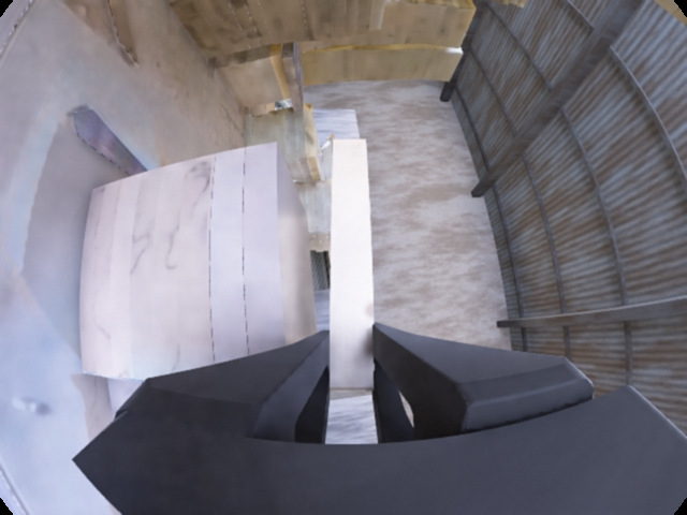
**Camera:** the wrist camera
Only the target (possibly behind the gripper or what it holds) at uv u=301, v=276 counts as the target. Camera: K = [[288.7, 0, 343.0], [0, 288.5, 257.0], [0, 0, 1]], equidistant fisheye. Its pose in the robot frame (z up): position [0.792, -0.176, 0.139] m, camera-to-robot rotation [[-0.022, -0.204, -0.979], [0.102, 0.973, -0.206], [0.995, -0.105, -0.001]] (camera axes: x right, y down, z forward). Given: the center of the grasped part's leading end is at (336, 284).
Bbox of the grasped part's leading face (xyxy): [329, 137, 339, 403]
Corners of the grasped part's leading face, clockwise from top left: (332, 137), (339, 233), (339, 378), (329, 403)
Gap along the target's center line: 18.4 mm
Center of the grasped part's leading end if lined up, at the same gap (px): (335, 272)
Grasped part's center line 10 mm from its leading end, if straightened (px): (355, 282)
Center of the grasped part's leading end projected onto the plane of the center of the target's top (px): (301, 288)
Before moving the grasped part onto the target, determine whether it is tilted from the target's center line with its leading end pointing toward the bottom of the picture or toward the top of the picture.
Up
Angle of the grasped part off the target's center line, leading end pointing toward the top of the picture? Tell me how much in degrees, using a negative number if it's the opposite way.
+6
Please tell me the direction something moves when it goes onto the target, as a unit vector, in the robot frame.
[0.00, 0.00, -1.00]
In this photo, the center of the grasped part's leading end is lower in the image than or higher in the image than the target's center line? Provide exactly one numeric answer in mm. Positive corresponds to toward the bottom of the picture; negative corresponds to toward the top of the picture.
+6.4
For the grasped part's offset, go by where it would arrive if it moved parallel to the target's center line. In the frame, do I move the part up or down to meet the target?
up
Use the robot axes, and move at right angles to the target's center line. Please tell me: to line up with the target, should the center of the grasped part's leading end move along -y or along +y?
-y
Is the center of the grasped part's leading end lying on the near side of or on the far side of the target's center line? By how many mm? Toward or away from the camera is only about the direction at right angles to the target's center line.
Unclear from this view: probably between 12.0 mm to the near side and 5.0 mm to the far side. A closer look or another angle would help.
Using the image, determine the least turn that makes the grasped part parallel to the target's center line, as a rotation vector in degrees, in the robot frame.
[6, 0, 0]
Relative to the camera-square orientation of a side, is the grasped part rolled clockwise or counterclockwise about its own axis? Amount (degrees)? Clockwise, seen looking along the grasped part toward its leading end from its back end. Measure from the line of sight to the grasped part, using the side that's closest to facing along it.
14° clockwise
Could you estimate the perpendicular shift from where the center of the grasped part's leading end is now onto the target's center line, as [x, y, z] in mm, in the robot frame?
[-4.9, -7.1, 0.0]
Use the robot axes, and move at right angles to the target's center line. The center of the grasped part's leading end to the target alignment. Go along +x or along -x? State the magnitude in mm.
Unclear from this view: probably between 8.0 mm -x and 4.0 mm +x. A closer look or another angle would help.
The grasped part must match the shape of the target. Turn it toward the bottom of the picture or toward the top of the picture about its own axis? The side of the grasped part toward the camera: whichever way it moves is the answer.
Down
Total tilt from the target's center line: 6°
